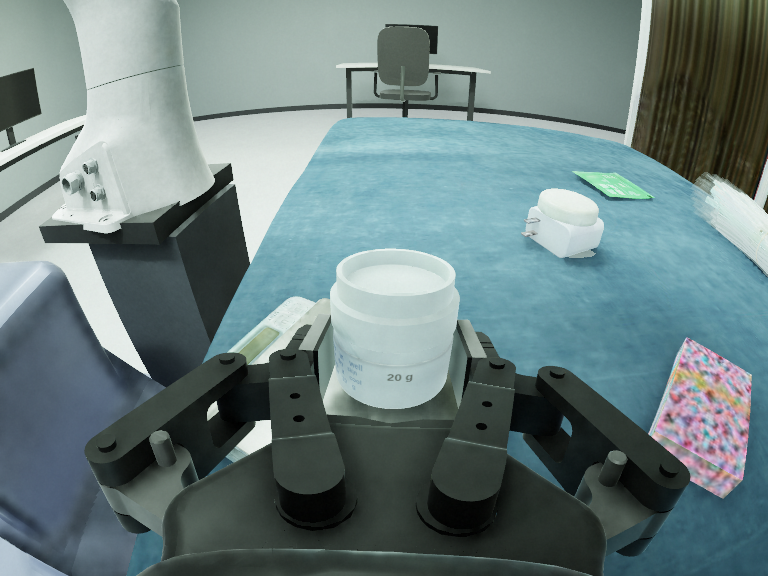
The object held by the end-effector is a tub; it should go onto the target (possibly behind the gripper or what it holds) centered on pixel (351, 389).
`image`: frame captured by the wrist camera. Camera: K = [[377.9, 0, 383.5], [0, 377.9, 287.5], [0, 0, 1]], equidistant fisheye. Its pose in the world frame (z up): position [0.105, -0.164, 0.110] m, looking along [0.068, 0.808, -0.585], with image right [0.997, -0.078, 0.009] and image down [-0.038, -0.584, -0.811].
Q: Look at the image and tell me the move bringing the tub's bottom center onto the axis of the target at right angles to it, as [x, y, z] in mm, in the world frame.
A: [-17.8, -1.9, 0.0]
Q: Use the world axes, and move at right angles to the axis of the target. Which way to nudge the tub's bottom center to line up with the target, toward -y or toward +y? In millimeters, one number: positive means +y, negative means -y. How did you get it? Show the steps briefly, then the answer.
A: Move to the right ≈ -17.7 mm, along [1.00, -0.04, 0.00]
Move further from the camera ≈ -2.6 mm, along [0.04, 1.00, 0.00]
y: -17.7 × -0.04 + -2.6 × 1.0 = -1.9 mm
Answer: -1.9
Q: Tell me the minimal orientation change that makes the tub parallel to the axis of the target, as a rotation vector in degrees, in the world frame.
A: [10, -2, 0]
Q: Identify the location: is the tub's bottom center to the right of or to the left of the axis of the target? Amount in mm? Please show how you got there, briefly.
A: Bottom at (391, 373), target at (351, 389)
Gap along the axis ≈ 7.0 mm
Pushed straight on, it lands at (390, 383)
Its miss has a component of 40.0 px to the right
Scale that way ≈ 2.26 px/mm
Offset = 40.0 / 2.26 = 17.7 mm
Answer: right, 17.7 mm
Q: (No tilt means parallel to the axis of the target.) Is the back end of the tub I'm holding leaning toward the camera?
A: No.
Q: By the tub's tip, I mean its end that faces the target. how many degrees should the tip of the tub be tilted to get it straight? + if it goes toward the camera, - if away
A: -10°
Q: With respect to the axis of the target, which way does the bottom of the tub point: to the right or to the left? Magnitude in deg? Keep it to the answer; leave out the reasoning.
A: left, 1°
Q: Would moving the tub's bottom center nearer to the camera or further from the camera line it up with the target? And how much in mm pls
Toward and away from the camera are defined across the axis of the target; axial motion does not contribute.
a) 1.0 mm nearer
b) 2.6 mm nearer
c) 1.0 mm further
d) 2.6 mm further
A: b
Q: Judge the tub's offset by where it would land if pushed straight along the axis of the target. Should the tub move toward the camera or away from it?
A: toward
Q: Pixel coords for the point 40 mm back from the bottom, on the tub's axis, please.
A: (395, 290)
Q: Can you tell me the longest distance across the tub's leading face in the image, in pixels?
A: 108 px
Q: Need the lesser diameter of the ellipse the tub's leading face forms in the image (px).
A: 68 px
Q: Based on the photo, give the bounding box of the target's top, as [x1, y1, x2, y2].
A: [195, 295, 491, 540]
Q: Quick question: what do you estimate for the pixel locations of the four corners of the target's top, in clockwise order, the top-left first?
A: (195, 418), (322, 295), (491, 353), (404, 540)
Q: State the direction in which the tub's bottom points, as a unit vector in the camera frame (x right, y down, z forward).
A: [-0.03, 0.90, 0.43]
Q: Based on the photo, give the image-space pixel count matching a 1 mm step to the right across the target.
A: 2.3
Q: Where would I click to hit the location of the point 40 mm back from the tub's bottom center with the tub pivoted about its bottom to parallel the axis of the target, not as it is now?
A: (393, 300)
